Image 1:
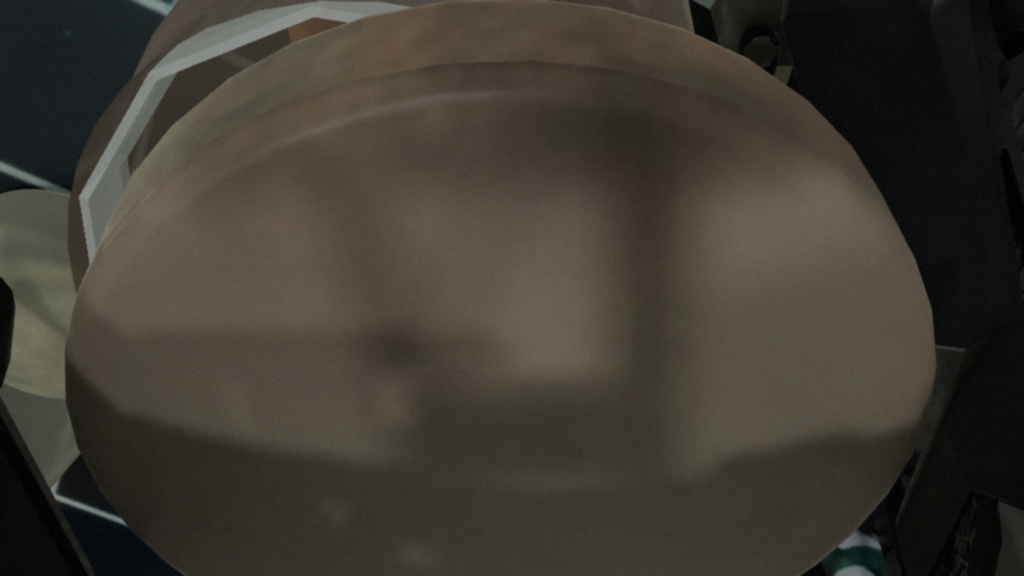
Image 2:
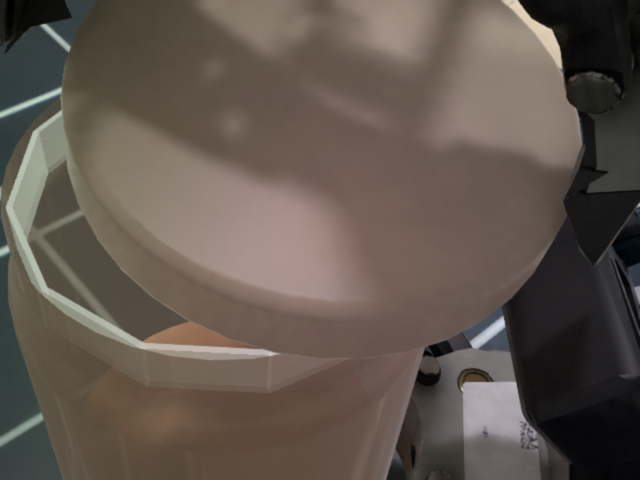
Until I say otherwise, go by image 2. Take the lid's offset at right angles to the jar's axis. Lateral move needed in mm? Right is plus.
-20 mm
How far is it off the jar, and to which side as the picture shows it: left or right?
20 mm to the right
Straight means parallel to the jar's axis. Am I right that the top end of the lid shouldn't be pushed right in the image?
Yes
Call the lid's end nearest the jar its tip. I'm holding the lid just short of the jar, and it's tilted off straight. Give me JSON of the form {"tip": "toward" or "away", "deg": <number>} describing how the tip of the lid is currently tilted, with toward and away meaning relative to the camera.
{"tip": "away", "deg": 8}
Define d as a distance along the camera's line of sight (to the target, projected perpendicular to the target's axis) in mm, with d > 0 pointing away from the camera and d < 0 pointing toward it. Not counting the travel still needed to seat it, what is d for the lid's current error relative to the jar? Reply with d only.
-2
